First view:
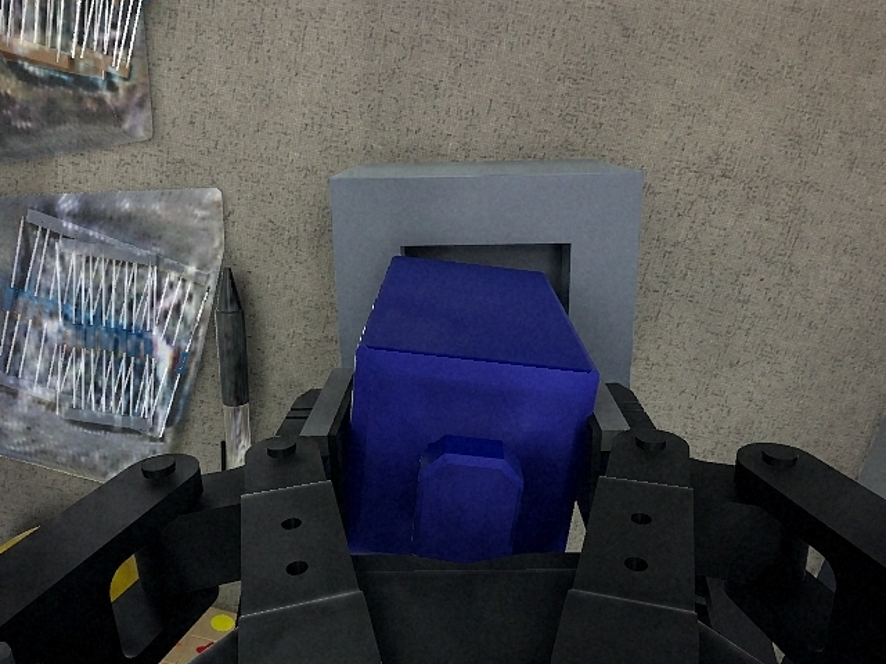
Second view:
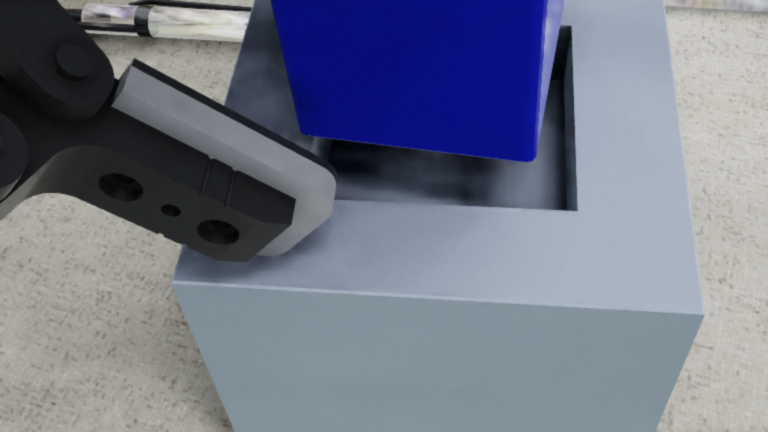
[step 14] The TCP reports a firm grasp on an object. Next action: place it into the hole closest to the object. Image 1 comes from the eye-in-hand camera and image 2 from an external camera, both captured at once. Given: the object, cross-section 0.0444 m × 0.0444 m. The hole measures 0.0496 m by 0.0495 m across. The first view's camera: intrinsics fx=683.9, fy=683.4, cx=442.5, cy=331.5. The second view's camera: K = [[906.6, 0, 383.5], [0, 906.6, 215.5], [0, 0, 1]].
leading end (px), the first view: [459, 336]
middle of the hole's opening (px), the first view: [485, 326]
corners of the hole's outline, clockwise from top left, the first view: [399, 245], [571, 241], [566, 401], [406, 404]
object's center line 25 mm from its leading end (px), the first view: [460, 366]
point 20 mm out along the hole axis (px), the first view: [489, 346]
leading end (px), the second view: [437, 68]
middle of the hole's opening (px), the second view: [445, 106]
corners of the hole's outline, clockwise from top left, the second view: [336, 19], [572, 25], [579, 212], [300, 199]
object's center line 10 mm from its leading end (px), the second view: [435, 29]
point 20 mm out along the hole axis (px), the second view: [445, 26]
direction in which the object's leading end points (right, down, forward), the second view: [0.08, 0.61, 0.79]
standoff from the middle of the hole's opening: 2 mm
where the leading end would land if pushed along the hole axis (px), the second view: [437, 77]
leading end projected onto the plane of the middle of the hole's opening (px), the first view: [459, 333]

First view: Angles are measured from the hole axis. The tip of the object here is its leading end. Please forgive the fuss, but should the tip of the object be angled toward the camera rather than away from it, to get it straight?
No

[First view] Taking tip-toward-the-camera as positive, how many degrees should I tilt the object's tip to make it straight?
-2 degrees

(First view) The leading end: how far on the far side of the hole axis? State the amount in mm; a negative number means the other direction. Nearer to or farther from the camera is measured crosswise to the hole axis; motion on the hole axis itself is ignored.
1

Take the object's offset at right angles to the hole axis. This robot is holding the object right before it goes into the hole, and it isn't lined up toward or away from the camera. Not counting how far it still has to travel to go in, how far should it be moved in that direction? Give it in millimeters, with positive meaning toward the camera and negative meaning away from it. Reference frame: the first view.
+1 mm

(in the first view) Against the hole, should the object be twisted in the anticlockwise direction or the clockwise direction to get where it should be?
anticlockwise

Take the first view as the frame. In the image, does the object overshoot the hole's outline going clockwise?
Yes.

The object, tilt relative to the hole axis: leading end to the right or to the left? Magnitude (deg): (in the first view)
0°

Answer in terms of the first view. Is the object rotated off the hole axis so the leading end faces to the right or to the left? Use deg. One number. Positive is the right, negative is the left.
0
